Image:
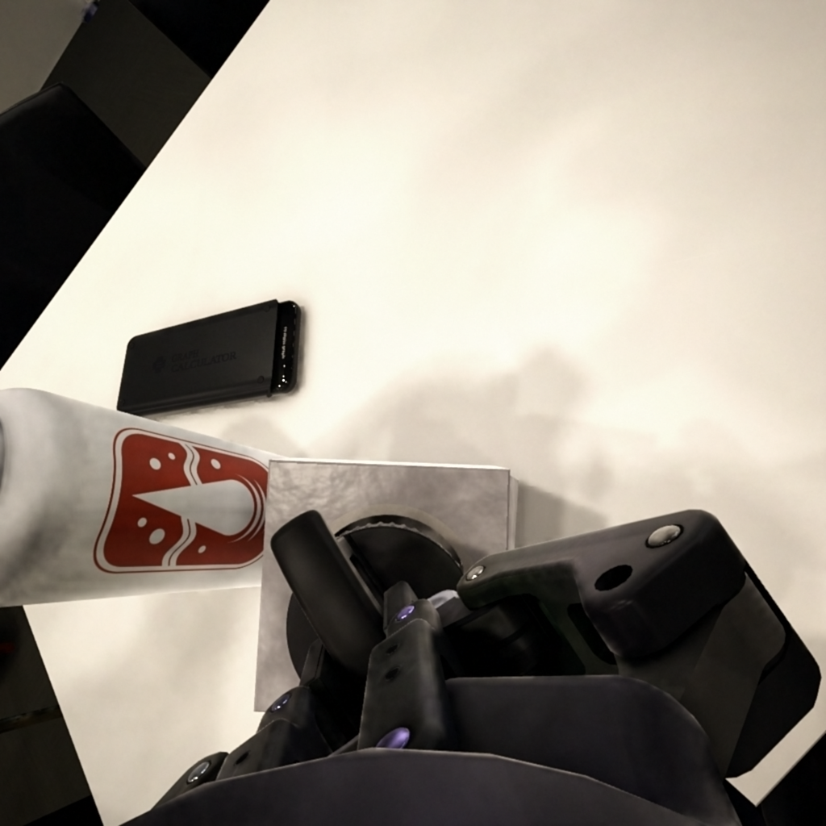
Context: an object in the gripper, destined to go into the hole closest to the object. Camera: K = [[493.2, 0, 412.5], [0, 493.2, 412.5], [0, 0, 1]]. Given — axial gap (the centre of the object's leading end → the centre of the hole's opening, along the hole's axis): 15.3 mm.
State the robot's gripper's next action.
Swing the object's tail end 2 deg left and 4 deg away from the camera, pivoting on its leading end. Then push it straight in.
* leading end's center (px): (383, 607)
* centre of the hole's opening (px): (386, 598)
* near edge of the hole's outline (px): (402, 515)
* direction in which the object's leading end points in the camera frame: [-0.05, 0.13, 0.99]
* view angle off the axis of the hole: 17 deg
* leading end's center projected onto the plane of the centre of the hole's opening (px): (385, 596)
